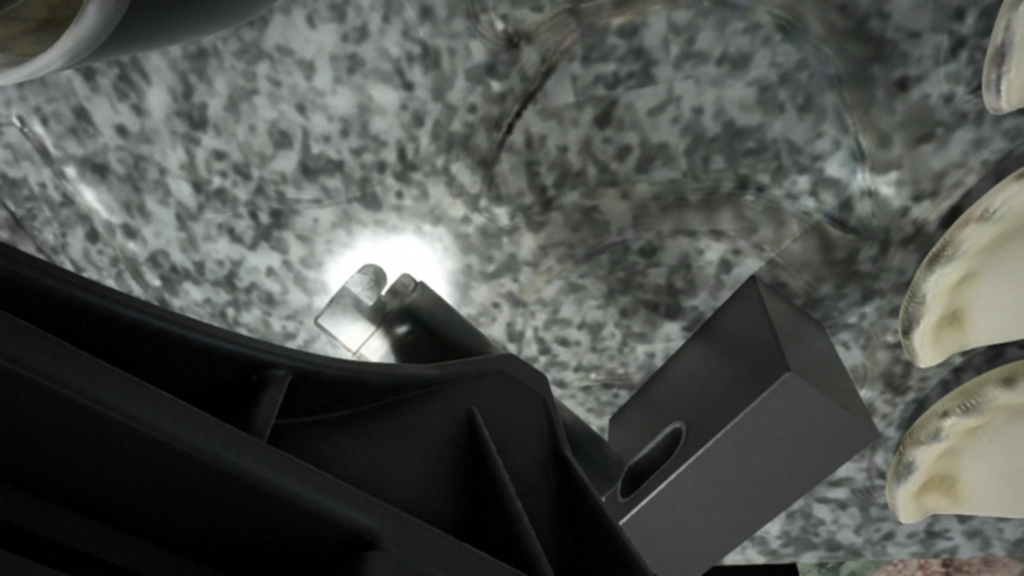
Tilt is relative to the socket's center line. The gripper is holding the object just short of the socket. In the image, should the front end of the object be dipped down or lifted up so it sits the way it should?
up

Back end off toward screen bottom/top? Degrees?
Toward screen top, 6°

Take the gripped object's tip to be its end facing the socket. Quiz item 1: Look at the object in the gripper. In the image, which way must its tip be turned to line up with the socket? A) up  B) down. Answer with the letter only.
A

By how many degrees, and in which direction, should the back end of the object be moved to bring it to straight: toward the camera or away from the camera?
5°, away from the camera

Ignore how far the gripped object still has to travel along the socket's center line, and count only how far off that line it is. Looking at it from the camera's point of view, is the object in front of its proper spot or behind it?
front

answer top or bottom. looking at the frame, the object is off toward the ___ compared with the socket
bottom

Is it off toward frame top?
No
